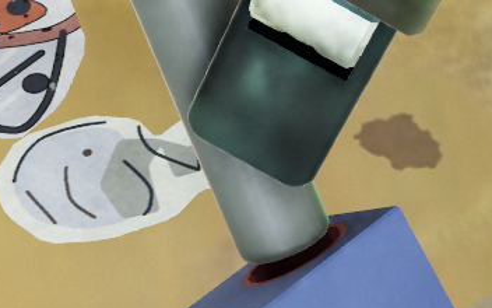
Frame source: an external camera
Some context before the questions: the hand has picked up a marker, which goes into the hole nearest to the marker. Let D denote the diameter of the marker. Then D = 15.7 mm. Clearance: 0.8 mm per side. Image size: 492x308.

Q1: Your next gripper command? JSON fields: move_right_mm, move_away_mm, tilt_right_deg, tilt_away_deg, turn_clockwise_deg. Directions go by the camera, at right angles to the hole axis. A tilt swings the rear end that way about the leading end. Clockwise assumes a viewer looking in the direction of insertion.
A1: {"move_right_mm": 0.3, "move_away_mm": 0.2, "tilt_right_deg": -7, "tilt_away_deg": 2, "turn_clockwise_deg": 0}
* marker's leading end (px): [287, 246]
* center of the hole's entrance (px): [294, 254]
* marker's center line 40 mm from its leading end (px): [193, 20]
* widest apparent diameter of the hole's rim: 107 px
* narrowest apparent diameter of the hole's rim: 26 px
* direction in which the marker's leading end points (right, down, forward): [0.39, 0.88, 0.26]
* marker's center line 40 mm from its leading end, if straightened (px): [167, 33]
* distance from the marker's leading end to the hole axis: 0.4 mm
